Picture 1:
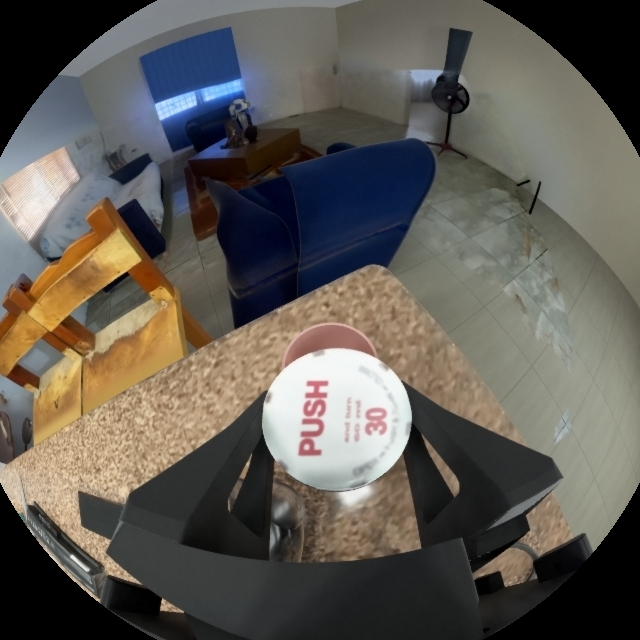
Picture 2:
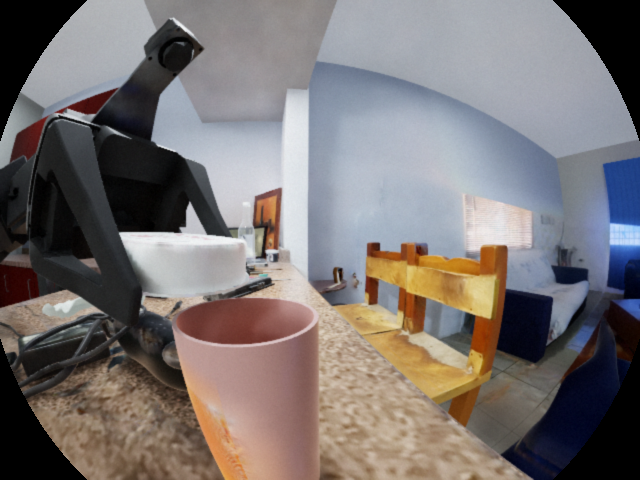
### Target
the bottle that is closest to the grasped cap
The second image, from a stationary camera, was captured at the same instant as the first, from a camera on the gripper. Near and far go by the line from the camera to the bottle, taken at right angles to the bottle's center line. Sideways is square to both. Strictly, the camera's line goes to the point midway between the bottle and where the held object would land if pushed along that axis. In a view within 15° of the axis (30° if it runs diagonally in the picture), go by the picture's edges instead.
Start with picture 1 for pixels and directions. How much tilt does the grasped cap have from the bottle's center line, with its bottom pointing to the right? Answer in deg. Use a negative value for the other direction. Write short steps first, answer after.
Bottom at (336, 422)
10 mm back along its center line: (336, 416)
If it were straight, that would be at (336, 418)
The difference has a component of 0.3 px to the right
At about 2.64 px/mm, that's 0.3 / 2.64 = 0.1 mm
Its back end leans asin(0.1 / 10) = 1° that way, so its bottom points to the left
So: -1
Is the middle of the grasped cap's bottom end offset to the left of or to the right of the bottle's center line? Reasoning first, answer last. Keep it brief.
Bottom at (336, 422), bottle at (330, 364)
Gap along the axis ≈ 12.2 mm
Pushed straight on, it lands at (337, 425)
Its miss has a component of 6.2 px to the right
Scale that way ≈ 2.08 px/mm
Offset = 6.2 / 2.08 = 3.0 mm
So: right
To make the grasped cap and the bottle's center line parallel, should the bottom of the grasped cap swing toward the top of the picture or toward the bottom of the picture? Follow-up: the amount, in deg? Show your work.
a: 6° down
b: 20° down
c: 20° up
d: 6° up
Bottom at (336, 422)
10 mm back along its center line: (336, 416)
If it were straight, that would be at (336, 418)
The difference has a component of 2.5 px toward the top of the picture
At about 2.55 px/mm, that's 2.5 / 2.55 = 1.0 mm
Its back end leans asin(1.0 / 10) = 6° that way, so its bottom points toward the bottom of the picture
So: d
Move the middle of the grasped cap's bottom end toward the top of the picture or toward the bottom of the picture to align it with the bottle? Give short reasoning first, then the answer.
Bottom at (336, 422), bottle at (330, 364)
Gap along the axis ≈ 12.2 mm
Pushed straight on, it lands at (337, 425)
Its miss has a component of 61.1 px toward the bottom of the picture
Scale that way ≈ 1.99 px/mm
Offset = 61.1 / 1.99 = 30.7 mm
So: up
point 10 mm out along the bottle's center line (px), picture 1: (329, 357)
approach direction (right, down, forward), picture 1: [0.08, 0.52, 0.85]
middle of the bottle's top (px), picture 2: (244, 314)
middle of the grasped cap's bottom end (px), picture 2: (177, 274)
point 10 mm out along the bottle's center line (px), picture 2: (242, 286)
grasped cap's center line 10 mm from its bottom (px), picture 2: (177, 248)
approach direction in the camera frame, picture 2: [0.01, 1.00, 0.00]
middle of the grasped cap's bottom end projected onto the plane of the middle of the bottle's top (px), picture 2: (179, 304)
